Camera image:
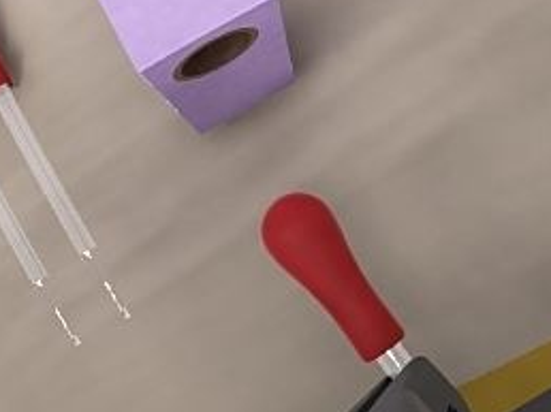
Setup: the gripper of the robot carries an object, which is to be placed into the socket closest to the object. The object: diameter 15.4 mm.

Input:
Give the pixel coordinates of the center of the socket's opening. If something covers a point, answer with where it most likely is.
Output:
[216, 54]
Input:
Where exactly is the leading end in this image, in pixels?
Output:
[276, 199]
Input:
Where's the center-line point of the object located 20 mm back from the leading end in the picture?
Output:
[334, 279]
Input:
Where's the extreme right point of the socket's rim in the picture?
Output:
[251, 35]
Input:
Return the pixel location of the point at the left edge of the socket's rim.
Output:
[180, 74]
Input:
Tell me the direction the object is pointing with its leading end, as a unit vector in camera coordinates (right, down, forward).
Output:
[-0.59, -0.80, -0.12]
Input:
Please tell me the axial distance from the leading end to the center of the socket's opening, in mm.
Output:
32
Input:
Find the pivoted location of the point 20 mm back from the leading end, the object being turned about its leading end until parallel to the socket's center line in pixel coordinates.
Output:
[324, 285]
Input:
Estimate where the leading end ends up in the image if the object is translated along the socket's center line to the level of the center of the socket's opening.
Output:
[203, 69]
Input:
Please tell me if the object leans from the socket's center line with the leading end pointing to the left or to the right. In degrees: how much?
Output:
7 deg left
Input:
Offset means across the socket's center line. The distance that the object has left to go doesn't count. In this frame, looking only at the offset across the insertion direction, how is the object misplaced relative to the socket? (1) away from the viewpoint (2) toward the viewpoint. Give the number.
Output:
1
